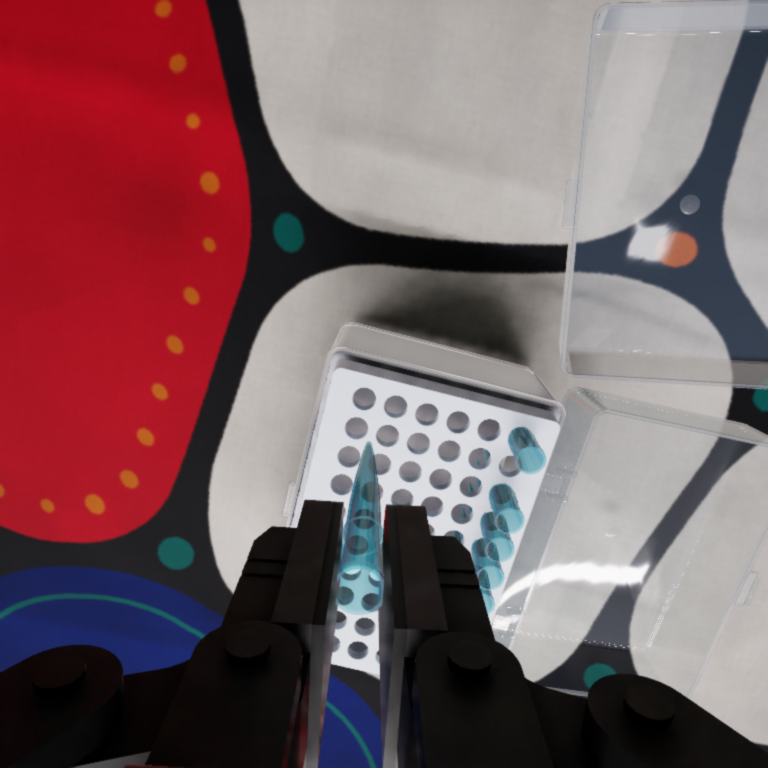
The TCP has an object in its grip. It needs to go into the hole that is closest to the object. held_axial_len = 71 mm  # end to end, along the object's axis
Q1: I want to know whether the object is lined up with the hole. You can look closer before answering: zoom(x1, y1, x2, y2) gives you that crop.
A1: zoom(290, 360, 480, 550)
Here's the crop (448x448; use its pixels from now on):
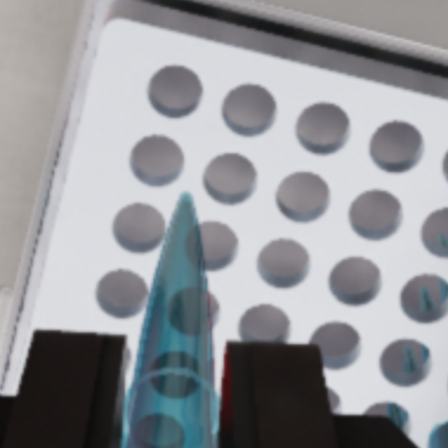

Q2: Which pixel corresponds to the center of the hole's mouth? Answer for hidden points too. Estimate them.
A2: (175, 91)

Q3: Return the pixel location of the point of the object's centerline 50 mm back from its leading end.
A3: (172, 402)

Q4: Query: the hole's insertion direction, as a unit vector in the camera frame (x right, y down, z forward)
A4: [0.02, -0.29, 0.96]

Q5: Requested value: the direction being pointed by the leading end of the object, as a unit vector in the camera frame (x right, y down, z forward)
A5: [0.00, -0.25, 0.97]

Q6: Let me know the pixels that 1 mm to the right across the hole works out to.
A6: 7.3

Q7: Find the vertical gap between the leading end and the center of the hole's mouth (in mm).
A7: 42.4 mm

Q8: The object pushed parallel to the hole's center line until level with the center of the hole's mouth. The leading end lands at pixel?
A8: (198, 82)

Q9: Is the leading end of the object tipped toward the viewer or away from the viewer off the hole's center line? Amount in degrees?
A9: Away, 2°

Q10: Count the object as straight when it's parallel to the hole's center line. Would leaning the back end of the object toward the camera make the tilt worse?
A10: Yes

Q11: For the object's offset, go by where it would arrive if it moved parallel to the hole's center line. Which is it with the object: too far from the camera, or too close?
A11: Too close to the camera, 1.7 mm.

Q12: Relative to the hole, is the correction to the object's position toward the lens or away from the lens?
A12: Away from the lens

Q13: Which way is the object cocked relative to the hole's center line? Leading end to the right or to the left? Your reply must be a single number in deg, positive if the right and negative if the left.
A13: -1
